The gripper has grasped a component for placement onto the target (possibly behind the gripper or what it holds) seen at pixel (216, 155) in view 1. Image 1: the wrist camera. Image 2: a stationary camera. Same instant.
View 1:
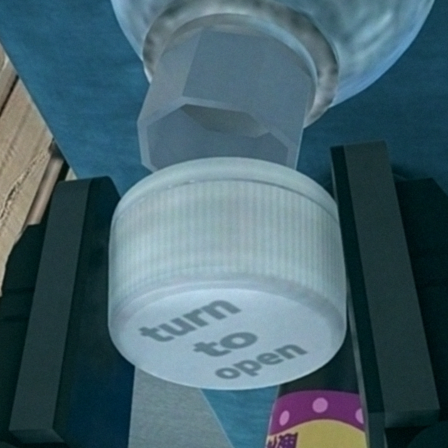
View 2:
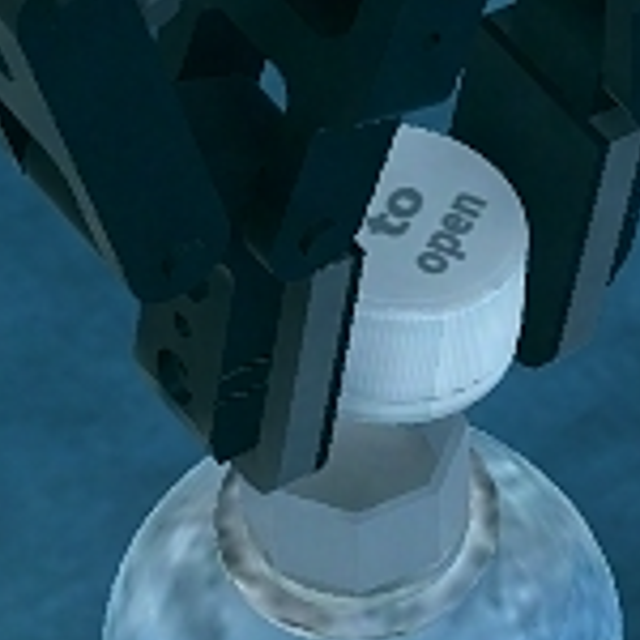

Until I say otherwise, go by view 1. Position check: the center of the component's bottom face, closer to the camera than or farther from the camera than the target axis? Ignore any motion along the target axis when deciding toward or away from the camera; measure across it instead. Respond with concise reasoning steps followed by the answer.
View 1: leading end at [225, 232], target at [216, 155]
View 2: leading end at [375, 320], target at [352, 426]
Let g be the gap along the axis, d the offset away from view 1's camera, and s the offset to the right in view 1
s ≈ 3.9 mm
In view 1 it looks 9.9 mm out along the axis: 0.79 g + 0.62 d - 0.01 s = 9.9
In view 2 it looks 11.3 mm out along the axis: 0.57 g - 0.8 d + 0.21 s = 11.3
Solving: g = 14.7 mm, d = -2.7 mm
Answer: closer

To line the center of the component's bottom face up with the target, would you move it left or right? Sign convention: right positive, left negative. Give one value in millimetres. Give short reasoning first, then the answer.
Leading end at [225, 232], target at [216, 155]
Gap along the axis ≈ 14.7 mm
Pushed straight on, it lands at [244, 150]
Its miss has a component of 26.6 px right
Scale that way ≈ 6.75 px/mm
Offset = 26.6 / 6.75 = 3.9 mm
Answer: -3.9

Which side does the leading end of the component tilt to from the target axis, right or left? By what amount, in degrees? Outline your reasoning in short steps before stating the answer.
Leading end at [225, 232]
10 mm back along its center line: [225, 295]
If it were straight, that would be at [210, 296]
The difference has a component of 14.3 px right
At about 7.82 px/mm, that's 14.3 / 7.82 = 1.8 mm
Its tail end leans asin(1.8 / 10) = 10° that way, so its leading end points left
Answer: left, 10°

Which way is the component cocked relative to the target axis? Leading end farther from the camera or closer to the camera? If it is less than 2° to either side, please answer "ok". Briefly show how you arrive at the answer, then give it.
If it were straight, the component would be seen about 58° from end-on
It's seen about 53° from end-on
Its tail end leans 58 - 53 = 5° closer to the camera, so its leading end points farther from the camera
Answer: farther
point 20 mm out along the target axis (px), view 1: [186, 267]
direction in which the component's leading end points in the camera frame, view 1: [0.06, -0.80, 0.60]
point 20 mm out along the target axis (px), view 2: [347, 320]
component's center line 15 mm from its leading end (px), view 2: [393, 224]
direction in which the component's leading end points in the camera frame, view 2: [-0.17, 0.68, 0.71]
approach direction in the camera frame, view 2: [-0.03, 0.58, 0.81]
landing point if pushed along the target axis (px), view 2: [379, 397]
